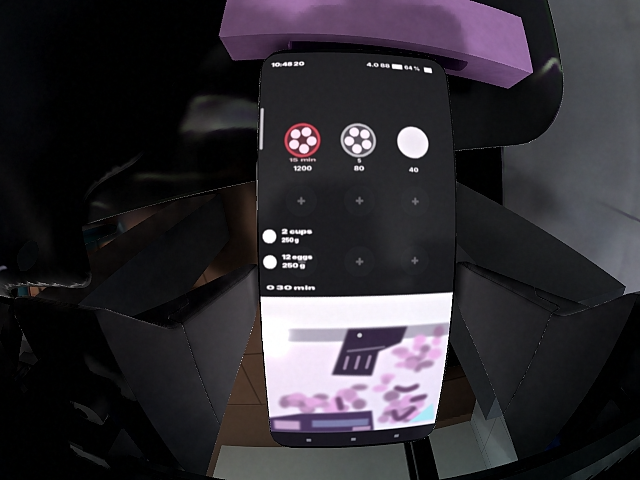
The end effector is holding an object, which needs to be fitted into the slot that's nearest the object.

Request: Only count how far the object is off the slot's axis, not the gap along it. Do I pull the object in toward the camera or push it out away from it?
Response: Push it out away from the camera, 3.3 mm.
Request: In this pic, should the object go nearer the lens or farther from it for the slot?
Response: Farther
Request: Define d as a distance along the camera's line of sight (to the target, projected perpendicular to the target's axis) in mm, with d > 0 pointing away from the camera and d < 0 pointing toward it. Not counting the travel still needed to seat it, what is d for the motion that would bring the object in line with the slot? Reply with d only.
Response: 3.3
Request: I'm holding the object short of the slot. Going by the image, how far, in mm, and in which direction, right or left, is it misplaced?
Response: 10.2 mm, left
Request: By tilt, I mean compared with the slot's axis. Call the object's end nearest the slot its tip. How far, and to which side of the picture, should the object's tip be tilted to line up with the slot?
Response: 3° to the right
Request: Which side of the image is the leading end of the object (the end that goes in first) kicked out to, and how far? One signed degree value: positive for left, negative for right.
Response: 3°
